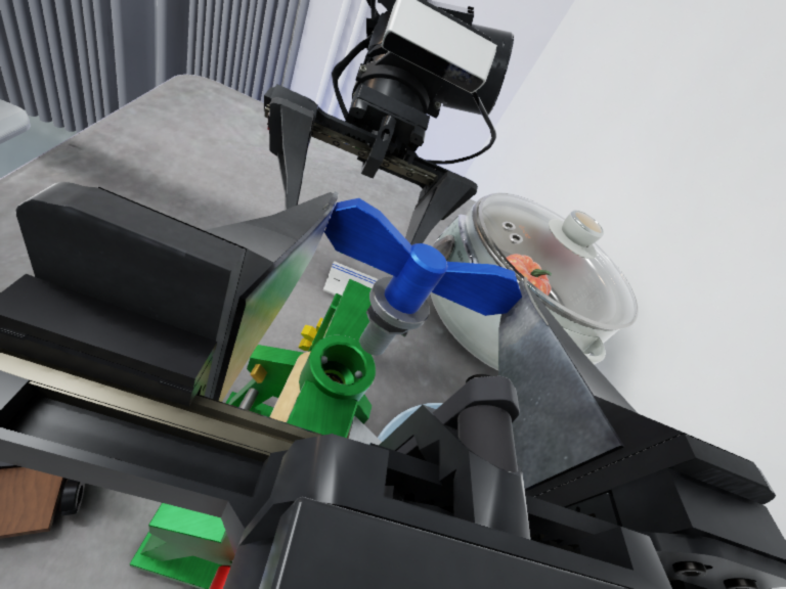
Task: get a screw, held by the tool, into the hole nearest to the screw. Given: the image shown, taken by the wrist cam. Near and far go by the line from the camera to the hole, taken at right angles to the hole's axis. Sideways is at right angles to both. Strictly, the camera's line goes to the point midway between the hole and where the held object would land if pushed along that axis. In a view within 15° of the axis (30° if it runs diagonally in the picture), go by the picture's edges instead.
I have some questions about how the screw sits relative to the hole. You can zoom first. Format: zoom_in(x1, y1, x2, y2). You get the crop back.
zoom_in(280, 260, 450, 430)
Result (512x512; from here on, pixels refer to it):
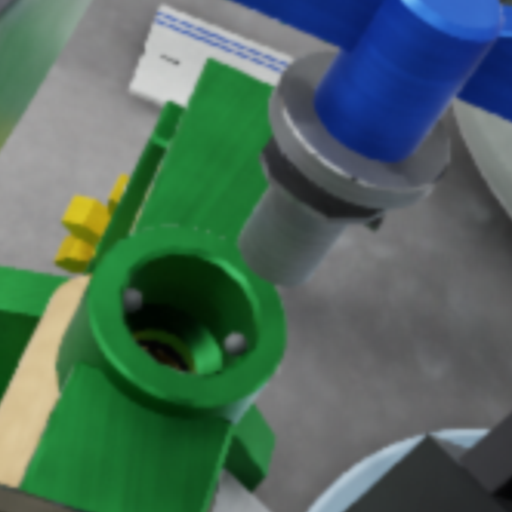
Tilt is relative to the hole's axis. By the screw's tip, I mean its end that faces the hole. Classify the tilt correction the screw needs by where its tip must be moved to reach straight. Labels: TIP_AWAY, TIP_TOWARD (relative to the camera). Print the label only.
TIP_AWAY
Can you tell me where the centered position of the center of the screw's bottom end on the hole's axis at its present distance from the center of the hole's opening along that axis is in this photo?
[216, 268]
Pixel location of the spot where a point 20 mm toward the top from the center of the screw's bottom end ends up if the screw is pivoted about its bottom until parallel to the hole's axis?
[329, 175]
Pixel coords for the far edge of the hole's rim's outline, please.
[222, 262]
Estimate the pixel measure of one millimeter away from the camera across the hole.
5.7
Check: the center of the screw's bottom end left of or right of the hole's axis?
right
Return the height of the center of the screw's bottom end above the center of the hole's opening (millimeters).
10.8
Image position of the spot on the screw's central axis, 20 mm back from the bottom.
[332, 169]
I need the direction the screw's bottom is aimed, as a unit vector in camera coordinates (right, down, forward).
[-0.42, 0.67, 0.61]
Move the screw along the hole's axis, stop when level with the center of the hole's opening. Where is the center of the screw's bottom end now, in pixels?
[246, 297]
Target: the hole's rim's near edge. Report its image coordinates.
[157, 359]
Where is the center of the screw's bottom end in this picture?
[273, 258]
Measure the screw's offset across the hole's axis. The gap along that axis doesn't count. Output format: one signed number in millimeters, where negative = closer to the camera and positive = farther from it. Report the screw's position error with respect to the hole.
7.1
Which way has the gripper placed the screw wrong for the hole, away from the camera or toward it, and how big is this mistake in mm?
Away from the camera, 7.1 mm.
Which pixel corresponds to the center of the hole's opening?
[191, 308]
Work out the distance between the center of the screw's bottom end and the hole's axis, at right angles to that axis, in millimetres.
9.2
